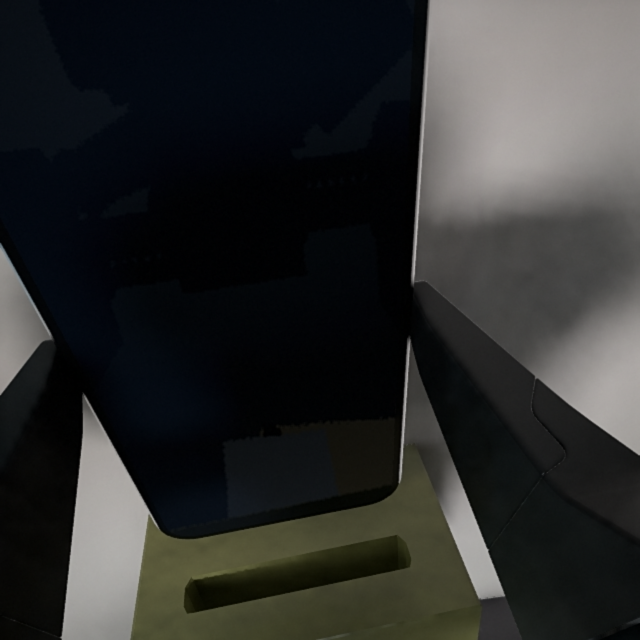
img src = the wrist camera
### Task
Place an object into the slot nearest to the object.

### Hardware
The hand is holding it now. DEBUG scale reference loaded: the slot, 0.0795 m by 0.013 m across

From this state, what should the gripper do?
Swing the object's rear end 7.4° away from the camera, pivoting on its leading end. Then slide it straight in.

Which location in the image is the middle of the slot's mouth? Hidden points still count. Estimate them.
(298, 572)

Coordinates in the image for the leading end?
(284, 513)

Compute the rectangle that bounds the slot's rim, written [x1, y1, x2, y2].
[183, 533, 413, 615]

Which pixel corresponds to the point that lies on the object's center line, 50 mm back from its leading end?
(261, 412)

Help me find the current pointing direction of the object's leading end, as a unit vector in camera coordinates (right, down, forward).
[0.07, 0.75, 0.66]

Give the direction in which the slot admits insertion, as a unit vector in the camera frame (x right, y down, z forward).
[0.10, 0.83, 0.56]

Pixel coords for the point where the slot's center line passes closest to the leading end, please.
(284, 512)

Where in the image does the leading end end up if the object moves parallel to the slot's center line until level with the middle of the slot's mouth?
(298, 573)

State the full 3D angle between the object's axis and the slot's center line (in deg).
7.4°
